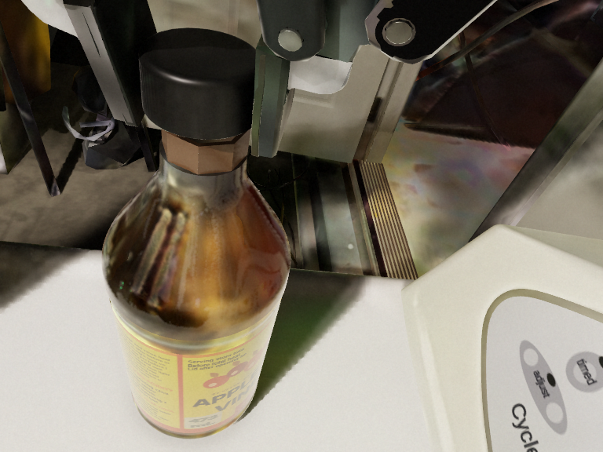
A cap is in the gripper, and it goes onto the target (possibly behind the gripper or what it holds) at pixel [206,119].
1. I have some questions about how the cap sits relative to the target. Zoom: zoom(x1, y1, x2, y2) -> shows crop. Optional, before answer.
zoom(120, 30, 290, 200)
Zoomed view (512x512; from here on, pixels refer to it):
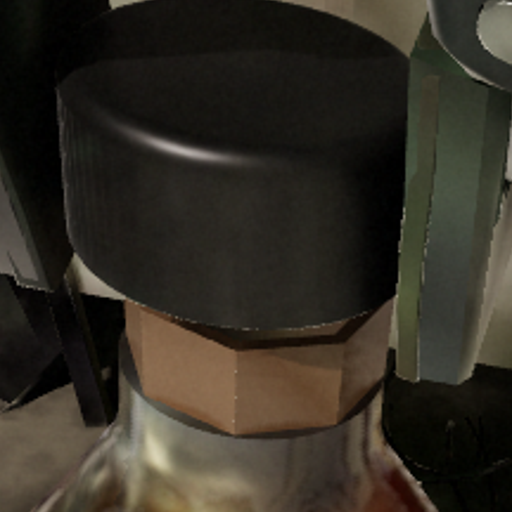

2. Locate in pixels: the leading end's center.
[250, 232]

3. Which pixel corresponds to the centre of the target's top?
[260, 270]

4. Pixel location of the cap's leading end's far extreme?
[253, 148]

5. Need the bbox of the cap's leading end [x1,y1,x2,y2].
[67, 147, 421, 332]

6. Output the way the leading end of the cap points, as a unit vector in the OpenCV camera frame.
[-0.18, 0.69, 0.70]

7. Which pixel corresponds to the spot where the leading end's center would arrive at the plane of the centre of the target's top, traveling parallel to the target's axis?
[248, 284]

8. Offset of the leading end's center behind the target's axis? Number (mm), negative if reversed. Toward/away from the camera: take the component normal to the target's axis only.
-2.4

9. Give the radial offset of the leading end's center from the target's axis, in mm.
2.6 mm
